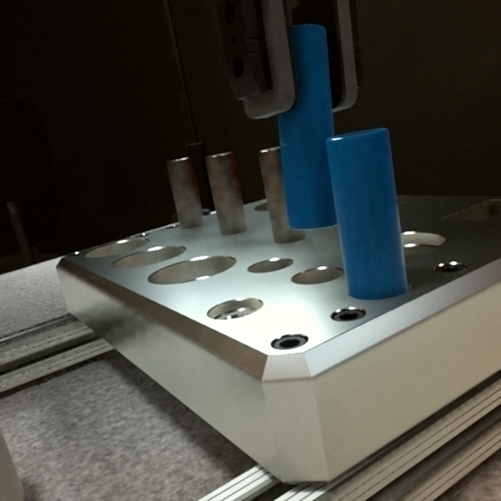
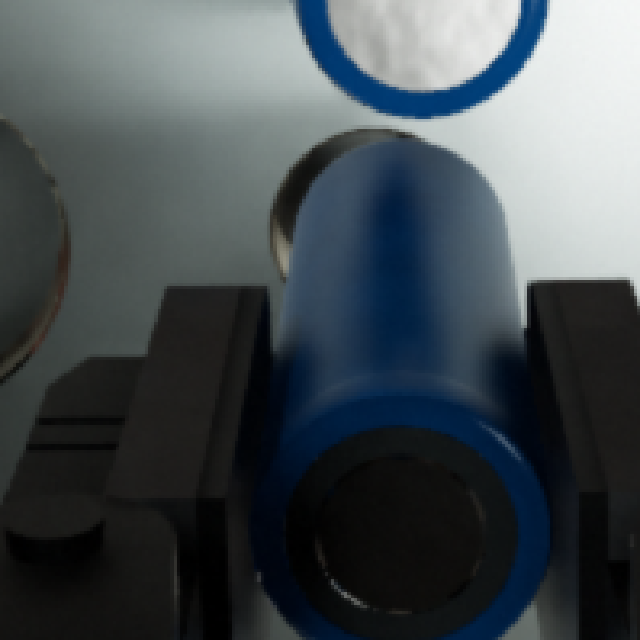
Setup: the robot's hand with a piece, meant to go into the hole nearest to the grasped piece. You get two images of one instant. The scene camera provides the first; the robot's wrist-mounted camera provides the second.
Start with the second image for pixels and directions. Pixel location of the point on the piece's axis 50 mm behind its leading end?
[400, 452]
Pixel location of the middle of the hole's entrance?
[373, 229]
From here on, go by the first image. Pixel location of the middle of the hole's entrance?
[317, 275]
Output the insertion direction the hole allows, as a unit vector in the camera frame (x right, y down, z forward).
[0.19, 0.95, 0.23]
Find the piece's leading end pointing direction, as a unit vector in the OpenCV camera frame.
[0.11, 0.98, 0.16]
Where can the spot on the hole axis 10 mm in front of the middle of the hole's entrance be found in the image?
[312, 249]
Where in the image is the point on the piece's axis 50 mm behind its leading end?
[301, 75]
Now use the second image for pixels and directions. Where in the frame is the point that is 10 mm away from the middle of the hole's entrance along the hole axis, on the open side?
[384, 257]
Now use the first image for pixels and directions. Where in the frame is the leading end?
[314, 226]
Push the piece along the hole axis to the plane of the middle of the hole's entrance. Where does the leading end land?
[323, 277]
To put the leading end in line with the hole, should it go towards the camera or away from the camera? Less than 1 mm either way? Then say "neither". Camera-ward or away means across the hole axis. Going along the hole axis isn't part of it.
Away
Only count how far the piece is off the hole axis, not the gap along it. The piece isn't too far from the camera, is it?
No, it isn't.
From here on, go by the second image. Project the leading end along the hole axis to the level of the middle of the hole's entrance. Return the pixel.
[378, 188]
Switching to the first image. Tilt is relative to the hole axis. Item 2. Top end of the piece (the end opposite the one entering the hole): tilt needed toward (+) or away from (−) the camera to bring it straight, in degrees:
4.9°
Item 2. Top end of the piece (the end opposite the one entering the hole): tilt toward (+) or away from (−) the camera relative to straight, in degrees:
-4.9°
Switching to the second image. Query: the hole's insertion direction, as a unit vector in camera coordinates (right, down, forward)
[-0.09, -0.23, 0.97]
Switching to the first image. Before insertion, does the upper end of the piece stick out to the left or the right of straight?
right
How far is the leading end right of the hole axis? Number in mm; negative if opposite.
1.9
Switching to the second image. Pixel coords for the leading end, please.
[401, 239]
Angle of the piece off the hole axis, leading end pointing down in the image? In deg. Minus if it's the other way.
-1.4
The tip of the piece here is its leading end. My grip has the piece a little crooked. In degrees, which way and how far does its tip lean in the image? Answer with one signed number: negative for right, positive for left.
-6.3°
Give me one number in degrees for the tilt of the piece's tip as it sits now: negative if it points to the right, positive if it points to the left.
-6.3°
